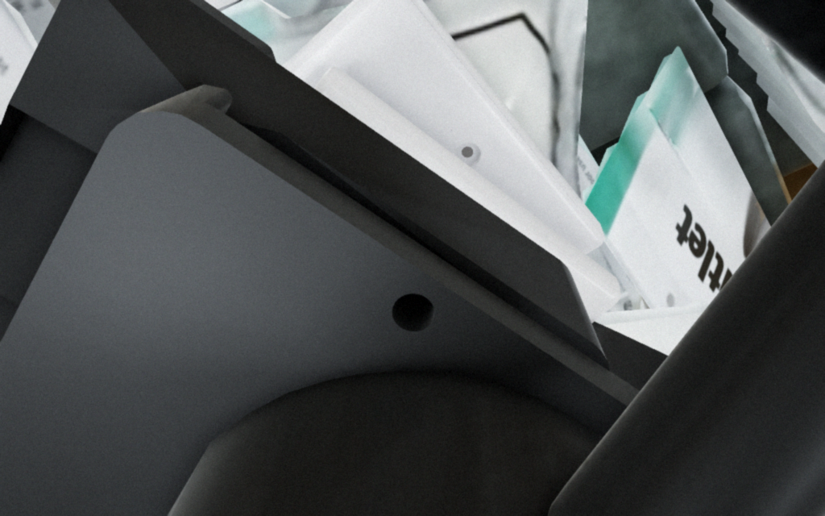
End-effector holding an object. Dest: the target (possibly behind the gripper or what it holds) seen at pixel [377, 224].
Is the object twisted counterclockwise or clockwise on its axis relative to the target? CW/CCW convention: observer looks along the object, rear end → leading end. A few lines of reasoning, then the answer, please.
Across its leading end, its midline runs from (241, 198) to (506, 378)
Matched to the target, that would run from (264, 172) to (480, 395)
So it's rolled about 13° counterclockwise
=> counterclockwise
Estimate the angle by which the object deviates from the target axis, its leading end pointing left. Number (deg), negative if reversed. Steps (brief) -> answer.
Leading end at (381, 292)
10 mm back along its center line: (374, 314)
If it were straight, that would be at (377, 315)
The difference has a component of 3.6 px left
At about 3.87 px/mm, that's 3.6 / 3.87 = 0.9 mm
Its rear end leans asin(0.9 / 10) = 5° that way, so its leading end points right
=> -5
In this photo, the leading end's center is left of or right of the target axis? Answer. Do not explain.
right
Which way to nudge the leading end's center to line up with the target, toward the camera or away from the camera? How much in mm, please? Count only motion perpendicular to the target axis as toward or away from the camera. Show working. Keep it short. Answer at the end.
Leading end at (381, 292), target at (377, 224)
Gap along the axis ≈ 7.0 mm
Pushed straight on, it lands at (383, 277)
Its miss has a component of 51.5 px away from the camera
Scale that way ≈ 3.07 px/mm
Offset = 51.5 / 3.07 = 16.8 mm
=> toward, 16.8 mm
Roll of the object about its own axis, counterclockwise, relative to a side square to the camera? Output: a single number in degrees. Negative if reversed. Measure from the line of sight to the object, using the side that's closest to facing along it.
-21
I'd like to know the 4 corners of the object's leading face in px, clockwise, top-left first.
(332, 63), (621, 281), (415, 454), (171, 302)
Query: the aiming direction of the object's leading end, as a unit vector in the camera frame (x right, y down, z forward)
[0.14, -0.53, 0.84]
